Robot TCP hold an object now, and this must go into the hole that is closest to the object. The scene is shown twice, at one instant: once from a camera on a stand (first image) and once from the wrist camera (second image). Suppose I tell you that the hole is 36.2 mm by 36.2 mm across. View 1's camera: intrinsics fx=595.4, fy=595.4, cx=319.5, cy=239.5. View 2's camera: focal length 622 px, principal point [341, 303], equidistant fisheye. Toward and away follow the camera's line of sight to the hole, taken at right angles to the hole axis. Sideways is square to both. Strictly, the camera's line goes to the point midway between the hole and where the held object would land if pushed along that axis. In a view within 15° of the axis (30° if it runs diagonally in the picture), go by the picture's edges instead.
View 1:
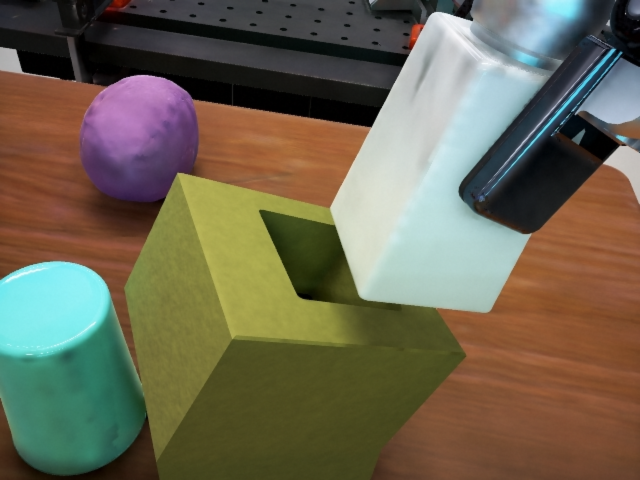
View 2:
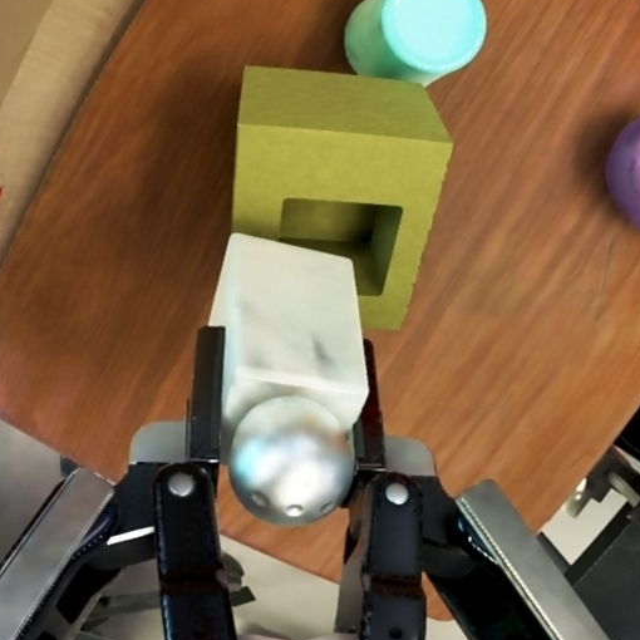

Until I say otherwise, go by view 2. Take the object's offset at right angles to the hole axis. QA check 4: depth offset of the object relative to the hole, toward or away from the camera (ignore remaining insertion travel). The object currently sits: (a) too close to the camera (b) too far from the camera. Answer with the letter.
b
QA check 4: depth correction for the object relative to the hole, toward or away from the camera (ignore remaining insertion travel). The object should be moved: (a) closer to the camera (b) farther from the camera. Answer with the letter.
a
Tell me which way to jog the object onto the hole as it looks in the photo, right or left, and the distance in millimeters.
Right, 18.7 millimeters
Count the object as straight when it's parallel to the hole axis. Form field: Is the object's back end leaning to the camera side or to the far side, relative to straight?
The back end leans 11.0° to the camera side.
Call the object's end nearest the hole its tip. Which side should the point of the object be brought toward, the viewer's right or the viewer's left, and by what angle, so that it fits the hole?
The viewer's right, 2.3°
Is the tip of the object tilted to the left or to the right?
The tip is tilted to the left.
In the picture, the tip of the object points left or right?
left
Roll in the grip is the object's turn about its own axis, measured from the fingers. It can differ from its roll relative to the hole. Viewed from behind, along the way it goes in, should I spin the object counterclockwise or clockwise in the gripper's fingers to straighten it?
counterclockwise
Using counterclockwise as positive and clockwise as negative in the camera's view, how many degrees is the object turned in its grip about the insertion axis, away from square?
-8.7°
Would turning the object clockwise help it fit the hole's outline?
No.
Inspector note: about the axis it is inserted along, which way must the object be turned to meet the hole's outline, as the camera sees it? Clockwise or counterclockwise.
counterclockwise
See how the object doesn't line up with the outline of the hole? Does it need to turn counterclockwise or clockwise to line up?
counterclockwise
